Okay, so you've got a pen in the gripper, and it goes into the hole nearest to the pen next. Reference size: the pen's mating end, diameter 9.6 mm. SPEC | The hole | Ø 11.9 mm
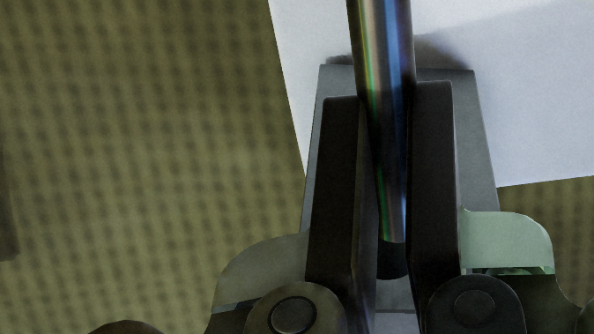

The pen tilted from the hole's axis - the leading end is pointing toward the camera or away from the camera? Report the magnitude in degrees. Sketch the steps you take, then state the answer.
If it were straight, the pen would be seen about 50° from end-on
It's seen about 51° from end-on
Its rear end leans 51 - 50 = 1° away from the camera, so its leading end points toward the camera
=> Toward, 1 degree
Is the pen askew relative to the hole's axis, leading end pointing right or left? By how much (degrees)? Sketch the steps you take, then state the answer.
Leading end at (400, 227)
30 mm back along its center line: (385, 79)
If it were straight, that would be at (410, 79)
The difference has a component of 24.9 px left
At about 6.39 px/mm, that's 24.9 / 6.39 = 3.9 mm
Its rear end leans asin(3.9 / 30) = 7° that way, so its leading end points right
=> Right, 7 degrees
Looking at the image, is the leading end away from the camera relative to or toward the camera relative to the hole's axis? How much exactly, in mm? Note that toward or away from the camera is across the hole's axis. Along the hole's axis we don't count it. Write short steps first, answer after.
Leading end at (400, 227), hole at (385, 257)
Gap along the axis ≈ 10.8 mm
Pushed straight in, it lands at (397, 274)
Its miss has a component of 16.1 px toward the camera
Scale that way ≈ 3.77 px/mm
Offset = 16.1 / 3.77 = 4.3 mm
=> Toward, 4.3 mm
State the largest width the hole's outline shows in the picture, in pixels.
65 px
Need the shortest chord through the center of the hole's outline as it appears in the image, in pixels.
44 px
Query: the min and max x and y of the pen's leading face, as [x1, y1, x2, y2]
[373, 210, 427, 246]
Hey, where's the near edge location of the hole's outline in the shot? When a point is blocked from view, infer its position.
(383, 280)
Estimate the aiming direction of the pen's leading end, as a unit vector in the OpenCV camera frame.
[0.05, 0.86, 0.51]
